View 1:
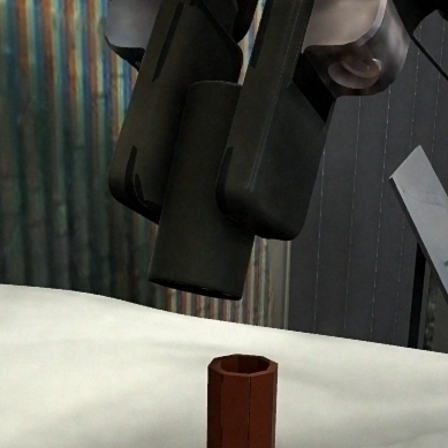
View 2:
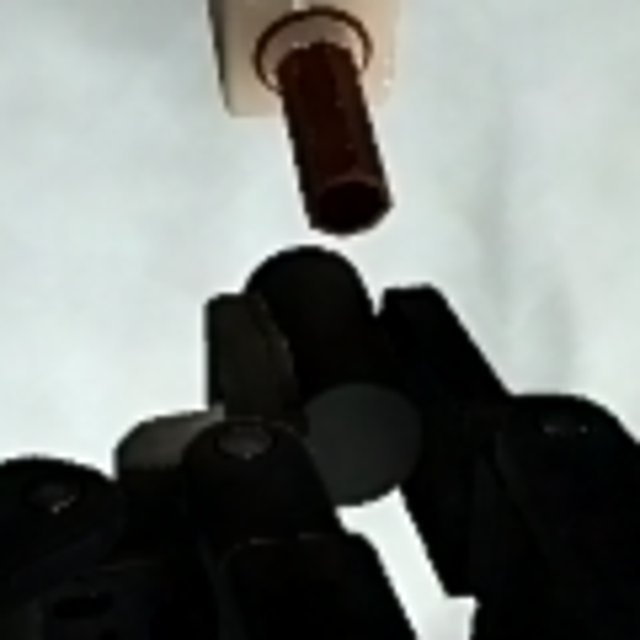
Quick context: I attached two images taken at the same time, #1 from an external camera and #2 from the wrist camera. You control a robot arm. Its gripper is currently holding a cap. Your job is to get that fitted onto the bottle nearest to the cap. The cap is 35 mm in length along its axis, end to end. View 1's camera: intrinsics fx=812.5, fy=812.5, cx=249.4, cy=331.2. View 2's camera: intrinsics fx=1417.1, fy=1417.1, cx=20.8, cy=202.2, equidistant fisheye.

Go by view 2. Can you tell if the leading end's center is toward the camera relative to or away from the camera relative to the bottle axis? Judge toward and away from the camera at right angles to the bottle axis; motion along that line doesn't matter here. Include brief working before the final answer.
View 2: leading end at x=302, y=302, bottle at x=348, y=205
View 1: leading end at x=194, y=290, bottle at x=243, y=364
Let g be the gap along the axis, d the offset away from view 2's camera, and s the offset to the right in view 2
s ≈ -8.7 mm
In view 2 it looks 11.0 mm out along the axis: 0.72 g + 0.69 d + 0.02 s = 11.0
In view 1 it looks 12.8 mm out along the axis: 0.95 g - 0.31 d - 0.09 s = 12.8
Solving: g = 13.4 mm, d = 2.2 mm
Answer: away

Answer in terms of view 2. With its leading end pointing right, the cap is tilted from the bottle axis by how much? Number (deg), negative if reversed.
-5

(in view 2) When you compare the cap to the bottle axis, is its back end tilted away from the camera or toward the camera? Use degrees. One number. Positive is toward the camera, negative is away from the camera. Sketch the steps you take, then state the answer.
If it were straight, the cap would be seen about 50° from end-on
It's seen about 29° from end-on
Its back end leans 50 - 29 = 21° toward the camera, so its leading end points away from the camera
Answer: +21
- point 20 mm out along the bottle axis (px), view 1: x=246, y=254
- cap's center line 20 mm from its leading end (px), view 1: x=218, y=179
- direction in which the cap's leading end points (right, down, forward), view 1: [-0.21, 0.98, -0.04]
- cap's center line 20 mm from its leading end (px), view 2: x=329, y=380
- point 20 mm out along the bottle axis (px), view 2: x=374, y=318
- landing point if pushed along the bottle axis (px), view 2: x=289, y=229
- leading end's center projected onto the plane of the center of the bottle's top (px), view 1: x=193, y=362
